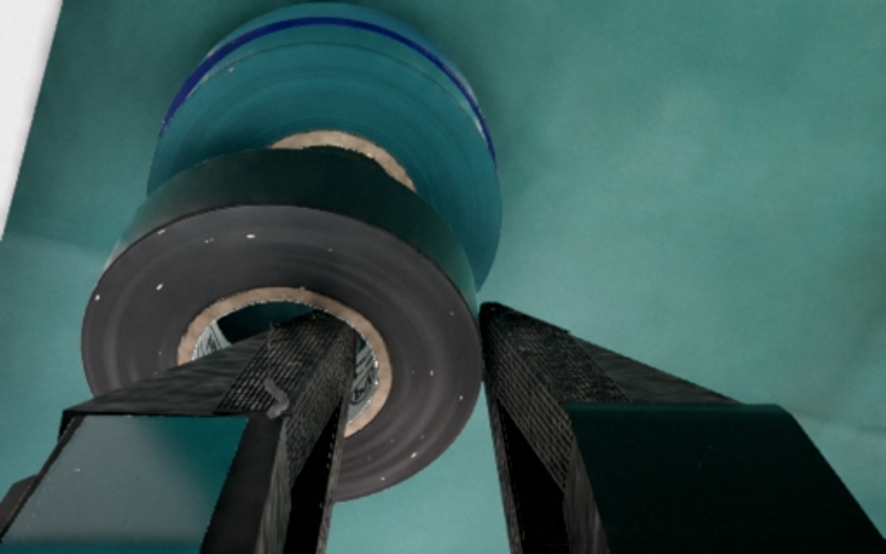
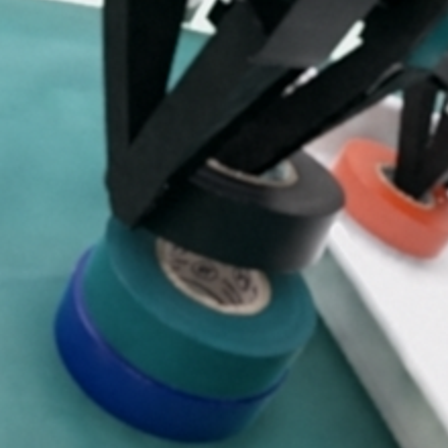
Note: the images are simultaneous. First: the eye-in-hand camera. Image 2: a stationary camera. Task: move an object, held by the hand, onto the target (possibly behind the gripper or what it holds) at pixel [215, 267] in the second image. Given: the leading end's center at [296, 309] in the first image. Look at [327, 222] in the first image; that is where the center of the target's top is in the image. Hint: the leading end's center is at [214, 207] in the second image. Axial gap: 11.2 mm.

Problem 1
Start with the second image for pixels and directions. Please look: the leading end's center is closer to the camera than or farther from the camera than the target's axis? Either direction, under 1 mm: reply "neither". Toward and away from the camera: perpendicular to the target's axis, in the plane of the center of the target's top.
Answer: Farther
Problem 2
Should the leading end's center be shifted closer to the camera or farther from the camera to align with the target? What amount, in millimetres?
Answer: Closer, 11.2 mm
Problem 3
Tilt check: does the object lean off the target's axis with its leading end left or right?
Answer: Right
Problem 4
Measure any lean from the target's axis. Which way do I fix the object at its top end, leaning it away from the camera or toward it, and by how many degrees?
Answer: Toward the camera, 5°
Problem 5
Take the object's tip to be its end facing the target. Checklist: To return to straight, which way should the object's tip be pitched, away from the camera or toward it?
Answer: The tip should be pitched 5° away from the camera.
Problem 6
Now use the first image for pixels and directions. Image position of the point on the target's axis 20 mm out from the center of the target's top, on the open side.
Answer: [321, 265]
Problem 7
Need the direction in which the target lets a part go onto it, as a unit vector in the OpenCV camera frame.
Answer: [-0.06, -0.44, 0.90]
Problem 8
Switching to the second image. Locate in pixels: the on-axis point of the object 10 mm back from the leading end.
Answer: [226, 178]
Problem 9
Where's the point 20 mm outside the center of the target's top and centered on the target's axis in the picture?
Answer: [247, 216]
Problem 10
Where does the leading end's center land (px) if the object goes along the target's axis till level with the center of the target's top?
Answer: [198, 235]
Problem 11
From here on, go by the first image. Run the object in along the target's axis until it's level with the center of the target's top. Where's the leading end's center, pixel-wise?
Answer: [301, 284]
